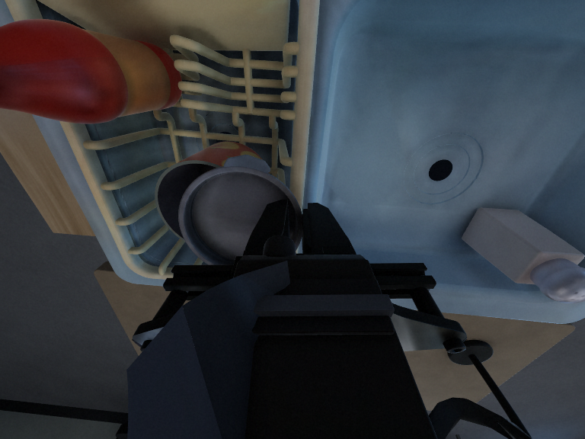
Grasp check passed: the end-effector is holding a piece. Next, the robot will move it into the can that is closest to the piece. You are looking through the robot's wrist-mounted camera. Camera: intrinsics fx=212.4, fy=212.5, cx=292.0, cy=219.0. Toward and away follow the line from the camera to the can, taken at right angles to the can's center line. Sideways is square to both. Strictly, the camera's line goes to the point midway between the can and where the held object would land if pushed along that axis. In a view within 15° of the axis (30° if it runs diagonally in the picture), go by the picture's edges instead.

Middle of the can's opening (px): (207,211)
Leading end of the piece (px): (244,220)
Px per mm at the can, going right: 1.7
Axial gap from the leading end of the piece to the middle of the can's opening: 9.8 mm
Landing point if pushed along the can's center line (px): (248,212)
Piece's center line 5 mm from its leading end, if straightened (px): (242,225)
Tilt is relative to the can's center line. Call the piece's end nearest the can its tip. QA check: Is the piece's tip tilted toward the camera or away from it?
The tip is tilted 7° away from the camera.
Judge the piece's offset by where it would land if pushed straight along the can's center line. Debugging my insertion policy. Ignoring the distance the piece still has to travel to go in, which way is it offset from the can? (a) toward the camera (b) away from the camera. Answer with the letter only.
a
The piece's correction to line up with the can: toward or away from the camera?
Away
